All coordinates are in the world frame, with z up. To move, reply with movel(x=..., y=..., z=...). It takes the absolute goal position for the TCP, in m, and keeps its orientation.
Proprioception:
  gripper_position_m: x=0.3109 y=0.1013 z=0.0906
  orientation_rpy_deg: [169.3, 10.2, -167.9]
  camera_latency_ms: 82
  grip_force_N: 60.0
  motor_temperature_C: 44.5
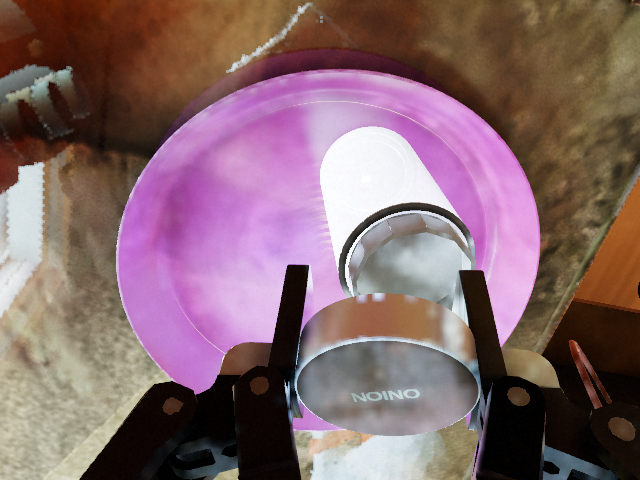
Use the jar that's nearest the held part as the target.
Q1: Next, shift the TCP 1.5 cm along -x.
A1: movel(x=0.2959, y=0.1013, z=0.0906)

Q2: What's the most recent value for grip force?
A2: 60.0 N

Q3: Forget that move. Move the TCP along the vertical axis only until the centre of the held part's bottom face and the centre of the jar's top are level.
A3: movel(x=0.3109, y=0.1013, z=0.0639)
